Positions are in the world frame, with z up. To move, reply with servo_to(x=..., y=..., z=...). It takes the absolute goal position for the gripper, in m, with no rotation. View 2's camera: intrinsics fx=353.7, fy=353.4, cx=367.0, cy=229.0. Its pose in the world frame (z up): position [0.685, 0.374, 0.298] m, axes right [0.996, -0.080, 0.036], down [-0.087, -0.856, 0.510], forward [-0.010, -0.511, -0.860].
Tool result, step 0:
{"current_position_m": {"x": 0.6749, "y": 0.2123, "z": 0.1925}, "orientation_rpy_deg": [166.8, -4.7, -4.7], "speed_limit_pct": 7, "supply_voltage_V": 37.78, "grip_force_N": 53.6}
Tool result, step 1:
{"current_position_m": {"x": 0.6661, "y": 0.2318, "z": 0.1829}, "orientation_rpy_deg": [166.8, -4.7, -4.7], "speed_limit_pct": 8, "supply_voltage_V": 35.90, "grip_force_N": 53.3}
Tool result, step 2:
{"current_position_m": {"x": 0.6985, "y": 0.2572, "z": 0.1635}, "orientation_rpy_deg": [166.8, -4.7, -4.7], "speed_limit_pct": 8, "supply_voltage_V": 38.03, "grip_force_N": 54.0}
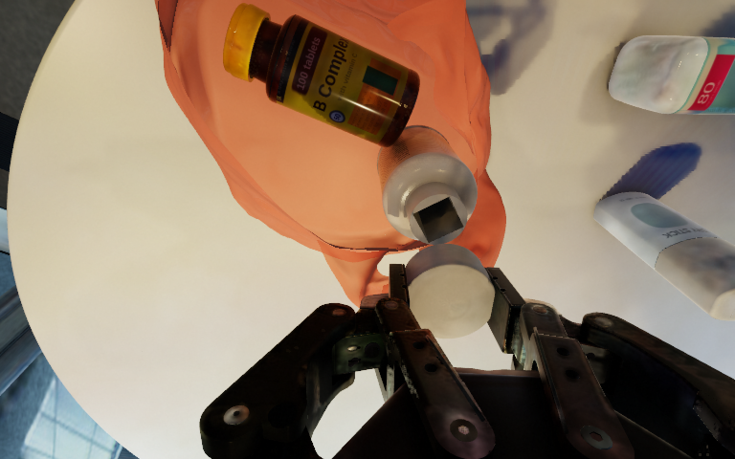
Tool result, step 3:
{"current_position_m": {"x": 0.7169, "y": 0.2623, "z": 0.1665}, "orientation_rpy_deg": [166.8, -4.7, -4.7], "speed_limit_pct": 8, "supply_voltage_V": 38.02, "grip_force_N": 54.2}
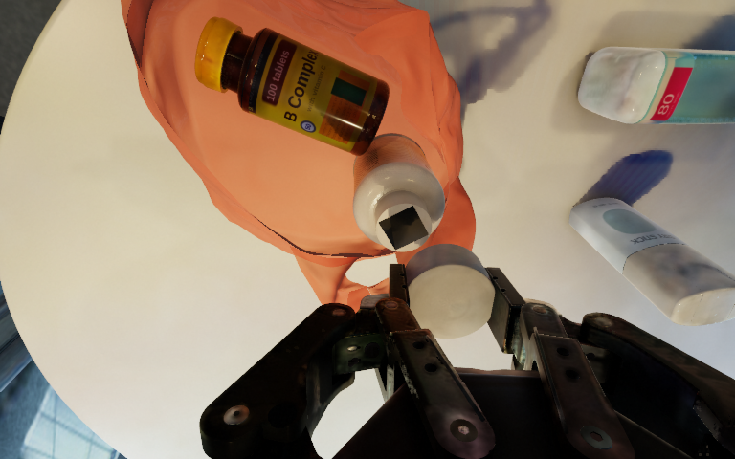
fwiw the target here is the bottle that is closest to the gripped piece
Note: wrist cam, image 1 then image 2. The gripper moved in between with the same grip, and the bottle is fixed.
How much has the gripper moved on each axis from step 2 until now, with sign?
{"x": 0.0184, "y": 0.0051, "z": 0.0030}
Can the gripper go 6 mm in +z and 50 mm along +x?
servo_to(x=0.7669, y=0.2623, z=0.1725)
